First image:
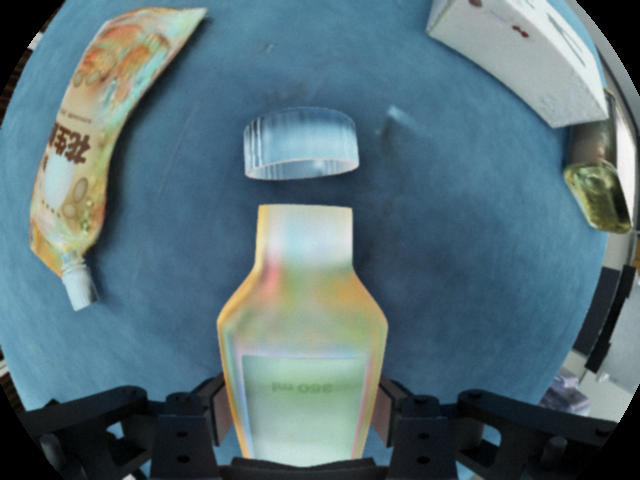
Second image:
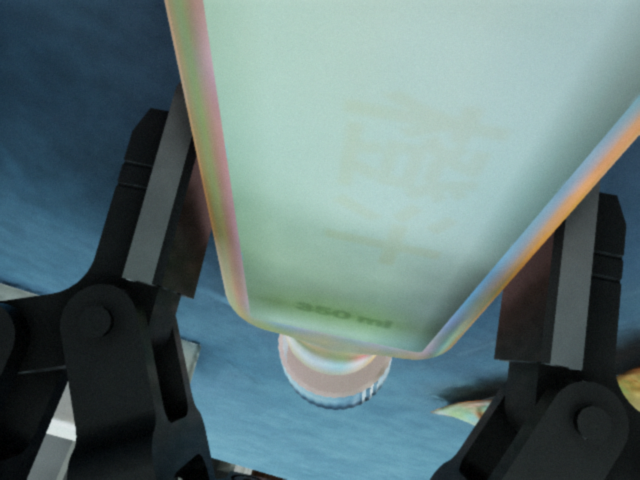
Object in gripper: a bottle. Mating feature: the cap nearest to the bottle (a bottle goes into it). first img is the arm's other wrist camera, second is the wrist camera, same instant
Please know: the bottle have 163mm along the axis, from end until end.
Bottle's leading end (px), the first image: [305, 207]
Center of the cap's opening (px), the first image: [302, 170]
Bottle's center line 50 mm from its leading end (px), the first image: [302, 336]
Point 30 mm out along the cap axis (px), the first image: [309, 253]
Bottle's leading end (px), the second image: [334, 325]
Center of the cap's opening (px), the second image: [335, 340]
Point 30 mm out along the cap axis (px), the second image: [333, 302]
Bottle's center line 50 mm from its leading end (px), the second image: [353, 252]
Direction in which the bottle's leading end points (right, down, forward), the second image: [-0.07, 0.50, 0.86]
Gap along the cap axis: 13.2 mm
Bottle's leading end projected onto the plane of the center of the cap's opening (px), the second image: [335, 340]
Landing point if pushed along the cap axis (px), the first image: [302, 170]

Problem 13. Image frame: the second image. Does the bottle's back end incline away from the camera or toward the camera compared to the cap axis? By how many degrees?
Toward, 3°

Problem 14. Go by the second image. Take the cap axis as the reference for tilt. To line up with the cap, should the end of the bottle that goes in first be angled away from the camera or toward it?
toward

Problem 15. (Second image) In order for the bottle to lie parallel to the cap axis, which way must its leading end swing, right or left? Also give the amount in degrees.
Right, 6°

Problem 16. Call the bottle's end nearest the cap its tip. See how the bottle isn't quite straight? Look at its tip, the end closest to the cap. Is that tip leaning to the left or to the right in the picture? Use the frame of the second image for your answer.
Left

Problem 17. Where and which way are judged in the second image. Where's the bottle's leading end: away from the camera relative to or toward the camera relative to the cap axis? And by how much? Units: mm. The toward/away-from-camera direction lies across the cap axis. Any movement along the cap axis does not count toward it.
Toward, 0.1 mm

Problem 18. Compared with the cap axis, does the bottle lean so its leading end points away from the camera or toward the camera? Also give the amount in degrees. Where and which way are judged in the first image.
Away, 1°
